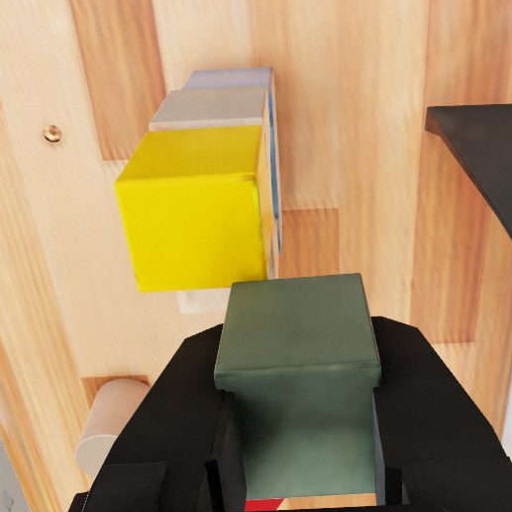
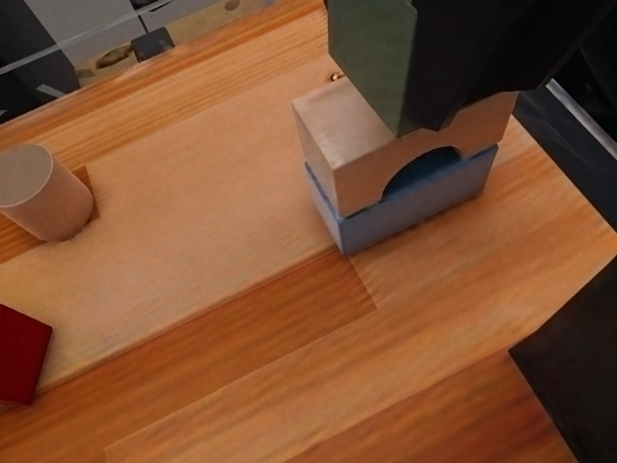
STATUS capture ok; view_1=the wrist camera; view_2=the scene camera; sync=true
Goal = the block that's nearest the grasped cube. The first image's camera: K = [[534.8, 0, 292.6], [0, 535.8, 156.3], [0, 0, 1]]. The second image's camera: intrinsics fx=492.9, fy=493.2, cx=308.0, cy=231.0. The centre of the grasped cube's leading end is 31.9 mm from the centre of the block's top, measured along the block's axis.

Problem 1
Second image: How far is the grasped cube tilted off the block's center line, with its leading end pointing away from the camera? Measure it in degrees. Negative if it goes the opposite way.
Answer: -3

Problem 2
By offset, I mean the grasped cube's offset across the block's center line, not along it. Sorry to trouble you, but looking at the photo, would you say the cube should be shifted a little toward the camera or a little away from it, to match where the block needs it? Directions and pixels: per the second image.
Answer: away

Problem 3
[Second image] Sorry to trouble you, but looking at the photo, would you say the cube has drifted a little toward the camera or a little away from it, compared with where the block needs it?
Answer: toward

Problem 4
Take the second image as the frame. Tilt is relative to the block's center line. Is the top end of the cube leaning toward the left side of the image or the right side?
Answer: Right side

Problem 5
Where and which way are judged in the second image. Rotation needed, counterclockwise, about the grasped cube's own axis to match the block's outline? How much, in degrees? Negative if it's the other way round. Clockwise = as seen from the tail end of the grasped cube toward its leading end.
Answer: -2

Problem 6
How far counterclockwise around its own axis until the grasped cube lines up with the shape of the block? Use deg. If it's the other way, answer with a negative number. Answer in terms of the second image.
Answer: -2
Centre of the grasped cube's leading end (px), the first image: (301, 333)
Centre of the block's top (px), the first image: (223, 270)
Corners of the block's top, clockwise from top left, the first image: (163, 225), (271, 220), (278, 311), (179, 316)
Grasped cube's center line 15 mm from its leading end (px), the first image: (302, 381)
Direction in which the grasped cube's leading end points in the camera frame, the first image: [0.00, -0.33, 0.94]
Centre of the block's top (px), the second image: (358, 110)
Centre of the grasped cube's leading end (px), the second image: (420, 69)
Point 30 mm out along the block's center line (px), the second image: (352, 26)
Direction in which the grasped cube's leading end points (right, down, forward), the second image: [0.05, 0.49, 0.87]
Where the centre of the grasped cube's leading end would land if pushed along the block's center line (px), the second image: (413, 156)
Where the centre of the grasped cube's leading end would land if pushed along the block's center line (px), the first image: (298, 251)

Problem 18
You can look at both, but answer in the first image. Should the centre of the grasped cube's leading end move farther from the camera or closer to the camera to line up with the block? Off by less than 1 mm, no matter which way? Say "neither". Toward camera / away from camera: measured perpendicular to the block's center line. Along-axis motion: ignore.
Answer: Farther

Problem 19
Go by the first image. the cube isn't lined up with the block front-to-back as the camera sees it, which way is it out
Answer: forward, toward the camera
